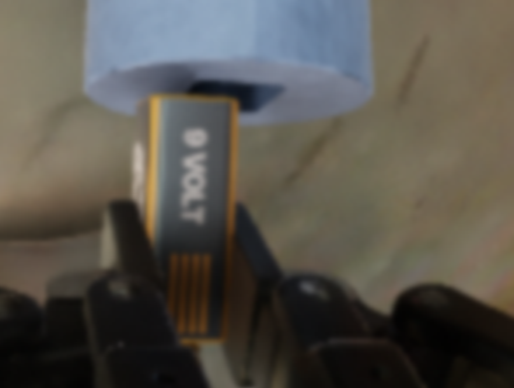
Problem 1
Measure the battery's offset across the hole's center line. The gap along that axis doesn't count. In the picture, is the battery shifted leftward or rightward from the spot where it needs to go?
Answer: It's shifted leftward.
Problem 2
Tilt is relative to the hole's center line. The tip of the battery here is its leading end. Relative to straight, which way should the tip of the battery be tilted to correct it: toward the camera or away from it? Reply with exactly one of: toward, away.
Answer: away
